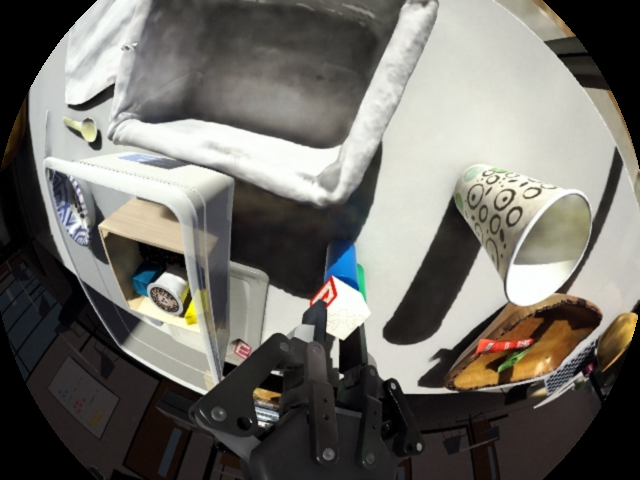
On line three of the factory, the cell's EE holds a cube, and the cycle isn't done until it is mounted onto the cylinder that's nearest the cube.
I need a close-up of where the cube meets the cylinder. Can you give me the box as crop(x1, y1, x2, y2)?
crop(290, 260, 390, 360)
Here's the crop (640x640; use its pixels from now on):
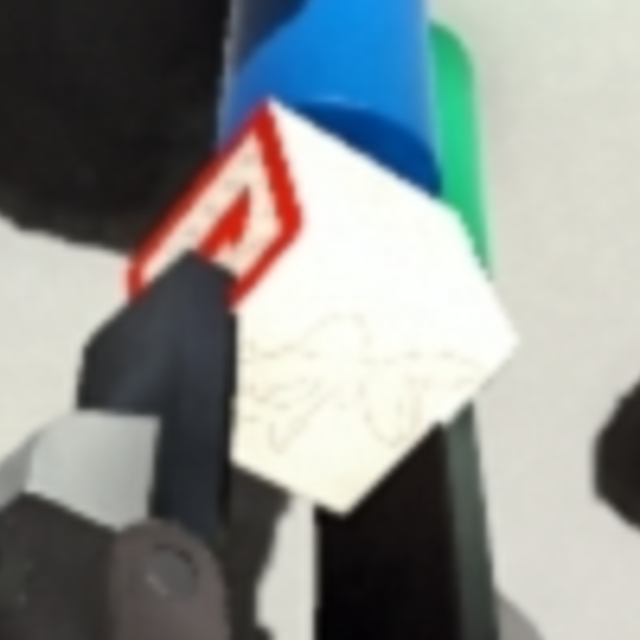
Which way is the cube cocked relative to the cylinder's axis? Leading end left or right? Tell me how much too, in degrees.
left, 10°
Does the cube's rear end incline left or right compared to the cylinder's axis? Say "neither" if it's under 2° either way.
right
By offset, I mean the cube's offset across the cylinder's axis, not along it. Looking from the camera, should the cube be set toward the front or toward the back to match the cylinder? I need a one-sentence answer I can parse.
It should be set toward the front.
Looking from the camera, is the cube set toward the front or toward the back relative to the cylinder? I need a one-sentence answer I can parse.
It is set toward the back.
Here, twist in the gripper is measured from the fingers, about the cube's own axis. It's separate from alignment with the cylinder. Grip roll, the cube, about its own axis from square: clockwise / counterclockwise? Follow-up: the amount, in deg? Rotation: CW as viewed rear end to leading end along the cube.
0°
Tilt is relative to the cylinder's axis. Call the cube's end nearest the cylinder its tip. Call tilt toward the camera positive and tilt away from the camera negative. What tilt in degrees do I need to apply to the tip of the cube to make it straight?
+13°
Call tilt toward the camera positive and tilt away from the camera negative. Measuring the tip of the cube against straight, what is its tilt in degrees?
-13°
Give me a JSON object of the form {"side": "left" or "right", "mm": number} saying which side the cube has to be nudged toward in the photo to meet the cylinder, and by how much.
{"side": "right", "mm": 4.3}
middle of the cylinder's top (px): (327, 189)
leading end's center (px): (291, 241)
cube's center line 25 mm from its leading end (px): (323, 358)
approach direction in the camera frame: [0.10, -0.50, 0.86]
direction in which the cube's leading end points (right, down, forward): [-0.08, -0.30, 0.95]
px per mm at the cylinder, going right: 7.8
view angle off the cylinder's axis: 43°
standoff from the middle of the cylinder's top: 7.5 mm
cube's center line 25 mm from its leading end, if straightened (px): (281, 395)
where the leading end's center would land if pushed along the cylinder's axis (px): (294, 201)
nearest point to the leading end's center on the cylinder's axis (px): (326, 230)
